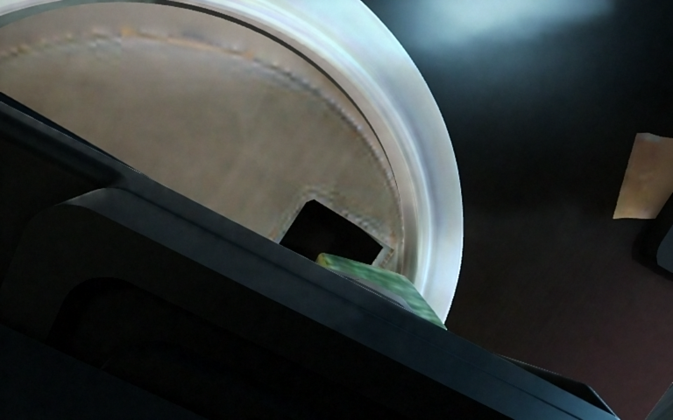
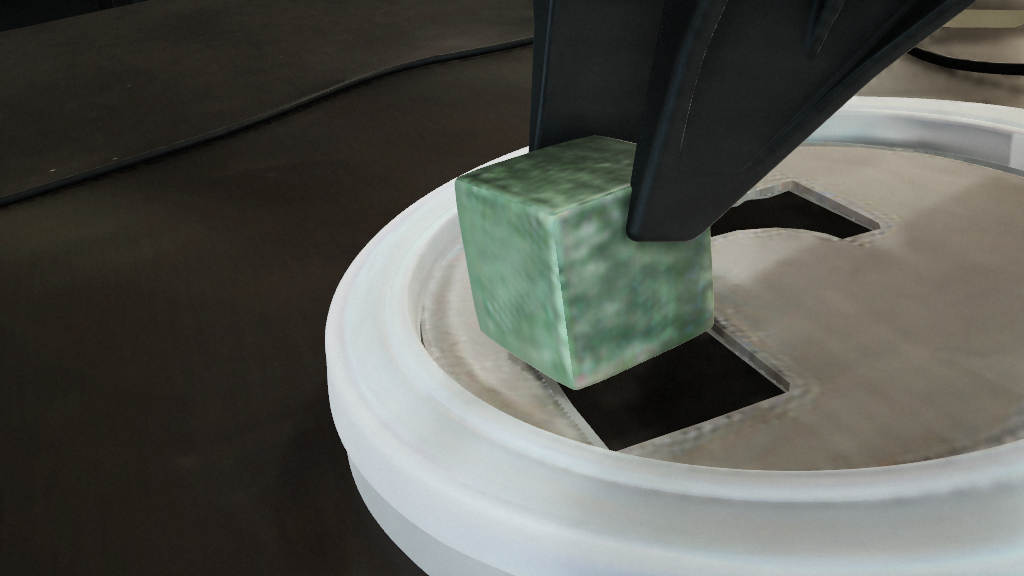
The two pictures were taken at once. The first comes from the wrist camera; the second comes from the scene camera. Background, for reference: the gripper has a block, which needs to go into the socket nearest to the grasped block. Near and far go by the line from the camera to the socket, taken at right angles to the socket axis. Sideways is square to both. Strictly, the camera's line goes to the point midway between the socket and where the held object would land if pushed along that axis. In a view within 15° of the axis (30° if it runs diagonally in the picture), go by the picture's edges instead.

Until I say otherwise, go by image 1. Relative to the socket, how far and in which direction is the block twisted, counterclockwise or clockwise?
It's twisted 13° counterclockwise.
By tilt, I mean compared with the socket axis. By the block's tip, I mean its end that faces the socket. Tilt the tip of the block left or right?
Left
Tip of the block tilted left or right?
Right
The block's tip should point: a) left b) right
a
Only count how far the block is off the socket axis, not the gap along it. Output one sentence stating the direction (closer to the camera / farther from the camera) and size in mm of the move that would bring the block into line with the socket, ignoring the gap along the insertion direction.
Move it 8.6 mm closer to the camera.
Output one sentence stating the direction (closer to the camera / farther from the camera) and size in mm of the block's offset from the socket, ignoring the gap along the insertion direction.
The block is 8.6 mm farther from the camera.
